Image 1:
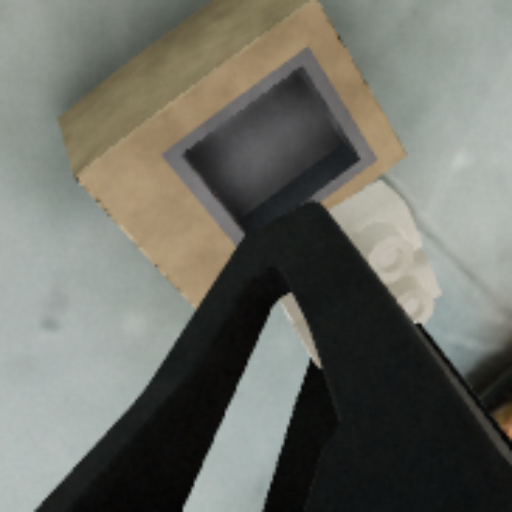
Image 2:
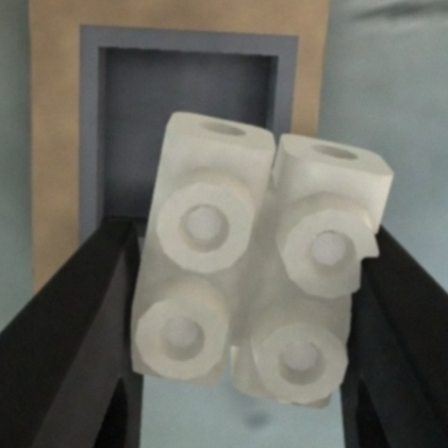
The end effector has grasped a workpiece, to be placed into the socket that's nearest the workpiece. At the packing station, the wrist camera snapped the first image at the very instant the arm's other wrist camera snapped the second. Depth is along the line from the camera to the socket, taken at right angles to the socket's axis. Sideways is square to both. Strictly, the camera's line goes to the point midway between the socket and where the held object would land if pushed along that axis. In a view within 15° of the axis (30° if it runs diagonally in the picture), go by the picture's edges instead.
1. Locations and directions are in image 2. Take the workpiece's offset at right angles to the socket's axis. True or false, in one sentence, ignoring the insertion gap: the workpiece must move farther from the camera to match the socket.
False, it must not move farther from the camera.

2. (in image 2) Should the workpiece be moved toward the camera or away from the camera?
toward the camera

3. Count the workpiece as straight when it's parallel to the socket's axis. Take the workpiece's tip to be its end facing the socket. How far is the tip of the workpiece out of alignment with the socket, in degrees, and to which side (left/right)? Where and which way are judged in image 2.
3 degrees, right

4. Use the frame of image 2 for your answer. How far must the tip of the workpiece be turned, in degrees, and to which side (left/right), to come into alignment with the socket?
3 degrees, left

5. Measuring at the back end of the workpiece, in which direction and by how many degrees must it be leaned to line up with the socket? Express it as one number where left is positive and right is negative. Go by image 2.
-3°

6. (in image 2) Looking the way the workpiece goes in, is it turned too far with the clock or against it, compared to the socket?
With it

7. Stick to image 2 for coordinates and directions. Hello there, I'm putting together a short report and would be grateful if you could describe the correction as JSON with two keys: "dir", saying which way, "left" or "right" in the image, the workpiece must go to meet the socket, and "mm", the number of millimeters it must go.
{"dir": "left", "mm": 7.1}
